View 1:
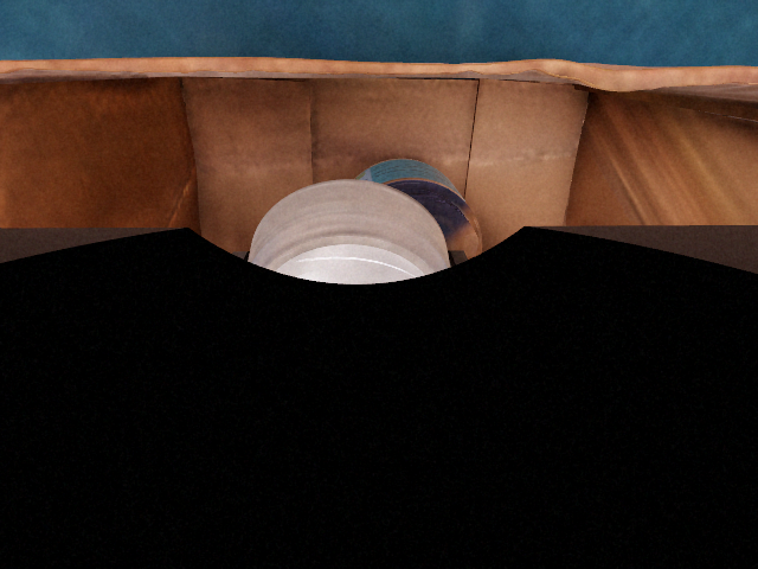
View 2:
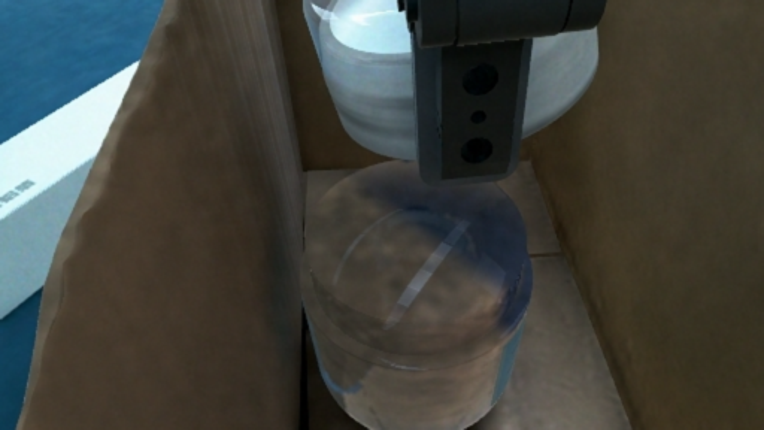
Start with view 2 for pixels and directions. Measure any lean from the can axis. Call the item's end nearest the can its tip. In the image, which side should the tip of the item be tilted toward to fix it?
Left
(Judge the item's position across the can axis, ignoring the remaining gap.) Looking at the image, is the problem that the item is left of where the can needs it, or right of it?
It's right of it.
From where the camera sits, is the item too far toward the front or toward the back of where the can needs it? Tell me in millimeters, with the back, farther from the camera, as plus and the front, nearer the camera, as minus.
+30.3 mm
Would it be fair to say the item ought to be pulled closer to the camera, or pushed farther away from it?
pulled
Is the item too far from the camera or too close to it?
Too far from the camera, by 30.3 mm.
